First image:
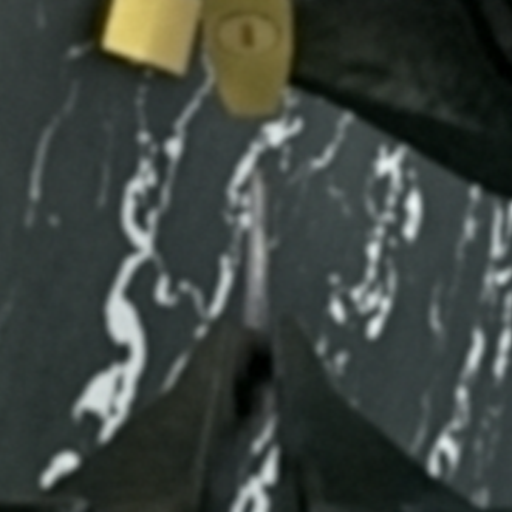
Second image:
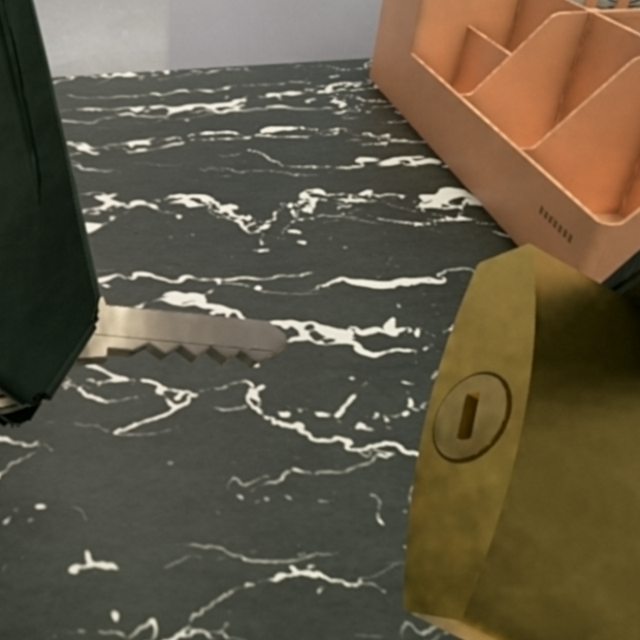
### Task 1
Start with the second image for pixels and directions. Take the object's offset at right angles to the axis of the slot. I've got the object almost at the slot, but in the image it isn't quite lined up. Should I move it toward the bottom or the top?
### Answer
top
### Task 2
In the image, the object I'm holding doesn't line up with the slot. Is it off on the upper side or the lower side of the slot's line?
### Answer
lower
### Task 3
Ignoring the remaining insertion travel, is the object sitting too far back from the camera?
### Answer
No.
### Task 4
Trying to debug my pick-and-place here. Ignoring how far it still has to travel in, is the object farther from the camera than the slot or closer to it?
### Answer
Closer
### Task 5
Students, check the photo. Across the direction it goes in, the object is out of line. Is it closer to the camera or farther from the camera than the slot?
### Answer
Closer
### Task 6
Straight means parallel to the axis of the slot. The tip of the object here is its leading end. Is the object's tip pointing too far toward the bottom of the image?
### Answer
No
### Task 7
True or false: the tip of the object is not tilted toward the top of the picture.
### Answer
False
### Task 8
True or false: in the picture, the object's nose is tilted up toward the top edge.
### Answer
True
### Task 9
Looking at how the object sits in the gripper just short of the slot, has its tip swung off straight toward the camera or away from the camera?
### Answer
Its tip has swung 9° away from the camera.
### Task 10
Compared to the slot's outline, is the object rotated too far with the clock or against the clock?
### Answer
against
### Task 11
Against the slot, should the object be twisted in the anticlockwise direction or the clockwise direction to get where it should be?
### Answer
clockwise
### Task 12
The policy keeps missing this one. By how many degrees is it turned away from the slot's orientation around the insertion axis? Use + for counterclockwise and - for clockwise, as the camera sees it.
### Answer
12°
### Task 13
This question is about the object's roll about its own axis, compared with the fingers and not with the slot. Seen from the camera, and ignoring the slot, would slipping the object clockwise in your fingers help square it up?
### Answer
Yes
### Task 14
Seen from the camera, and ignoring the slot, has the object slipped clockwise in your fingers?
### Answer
No
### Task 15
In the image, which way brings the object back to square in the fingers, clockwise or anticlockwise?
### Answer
clockwise
